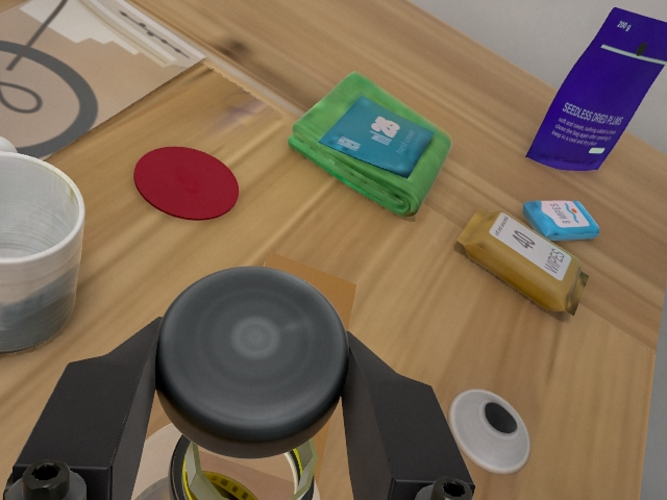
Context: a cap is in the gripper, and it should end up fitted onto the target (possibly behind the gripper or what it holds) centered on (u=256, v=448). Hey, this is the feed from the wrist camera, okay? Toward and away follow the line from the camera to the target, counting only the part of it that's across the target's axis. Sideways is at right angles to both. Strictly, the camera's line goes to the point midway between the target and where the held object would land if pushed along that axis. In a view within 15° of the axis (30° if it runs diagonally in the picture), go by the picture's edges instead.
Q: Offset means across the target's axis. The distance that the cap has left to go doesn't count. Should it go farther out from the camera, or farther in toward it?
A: Farther out from the camera, 7 mm.
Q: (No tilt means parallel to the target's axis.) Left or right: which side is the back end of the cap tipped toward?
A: Left
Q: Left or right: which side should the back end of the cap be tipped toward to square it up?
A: Right
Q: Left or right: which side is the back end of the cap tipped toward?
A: Left
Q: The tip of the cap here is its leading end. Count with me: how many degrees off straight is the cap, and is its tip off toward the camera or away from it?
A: 9 degrees, away from the camera.
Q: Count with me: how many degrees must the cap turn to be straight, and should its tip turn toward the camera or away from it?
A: 9 degrees, toward the camera.
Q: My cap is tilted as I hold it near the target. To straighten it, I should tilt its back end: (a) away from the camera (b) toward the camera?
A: a
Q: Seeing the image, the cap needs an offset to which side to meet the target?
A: The right
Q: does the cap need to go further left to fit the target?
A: no
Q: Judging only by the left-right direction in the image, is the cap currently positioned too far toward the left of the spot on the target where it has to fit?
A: Yes
